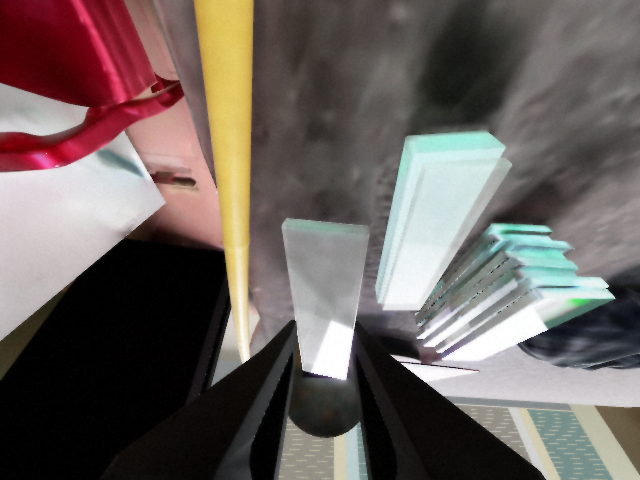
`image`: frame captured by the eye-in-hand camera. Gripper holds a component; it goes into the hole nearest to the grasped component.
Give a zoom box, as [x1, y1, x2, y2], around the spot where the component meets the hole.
[270, 250, 420, 400]
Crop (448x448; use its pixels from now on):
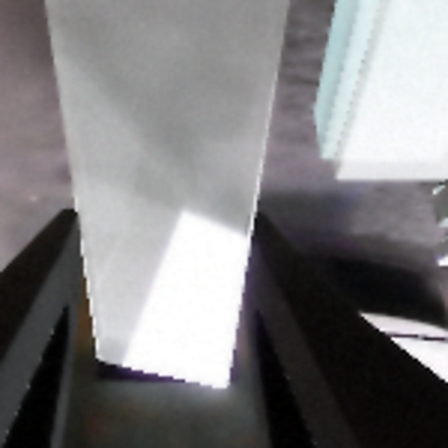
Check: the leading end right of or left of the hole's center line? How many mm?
0.2 mm right
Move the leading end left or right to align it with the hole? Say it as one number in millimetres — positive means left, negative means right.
0.2
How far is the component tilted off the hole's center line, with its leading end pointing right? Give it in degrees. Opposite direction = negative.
-5
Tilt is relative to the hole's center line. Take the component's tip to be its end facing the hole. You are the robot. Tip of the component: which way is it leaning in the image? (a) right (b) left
b
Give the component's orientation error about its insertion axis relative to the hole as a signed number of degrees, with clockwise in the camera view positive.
9°
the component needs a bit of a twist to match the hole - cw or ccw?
ccw
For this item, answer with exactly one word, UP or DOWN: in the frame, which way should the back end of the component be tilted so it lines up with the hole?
DOWN
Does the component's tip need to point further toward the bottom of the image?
No
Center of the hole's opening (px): (163, 364)
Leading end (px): (163, 363)
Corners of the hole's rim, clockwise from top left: (99, 348), (229, 350), (231, 381), (97, 379)
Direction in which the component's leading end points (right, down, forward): [0.01, 0.80, 0.60]
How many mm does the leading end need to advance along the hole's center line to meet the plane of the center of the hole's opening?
Hard to tell when looking along the axis: probably 0 to 9 mm. A side view would help.
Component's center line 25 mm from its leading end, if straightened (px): (153, 338)
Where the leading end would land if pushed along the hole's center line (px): (164, 366)
